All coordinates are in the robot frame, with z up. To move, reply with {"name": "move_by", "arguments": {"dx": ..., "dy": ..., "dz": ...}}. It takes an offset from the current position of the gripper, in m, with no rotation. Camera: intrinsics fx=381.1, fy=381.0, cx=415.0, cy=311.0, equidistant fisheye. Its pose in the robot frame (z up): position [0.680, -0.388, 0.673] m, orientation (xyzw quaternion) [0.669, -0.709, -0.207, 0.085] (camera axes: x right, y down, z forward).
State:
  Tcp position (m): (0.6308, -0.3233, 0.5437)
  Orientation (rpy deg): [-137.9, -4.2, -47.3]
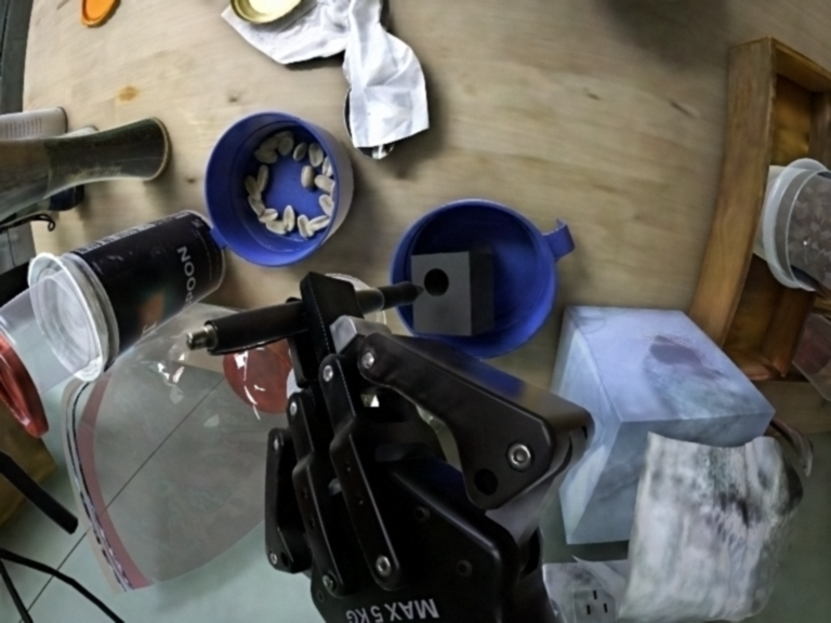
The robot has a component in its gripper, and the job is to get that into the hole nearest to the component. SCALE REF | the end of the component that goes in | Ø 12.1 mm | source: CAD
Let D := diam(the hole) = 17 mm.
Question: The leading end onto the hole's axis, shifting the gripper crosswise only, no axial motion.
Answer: {"name": "move_by", "arguments": {"dx": 0.0033, "dy": 0.0010, "dz": -0.0015}}
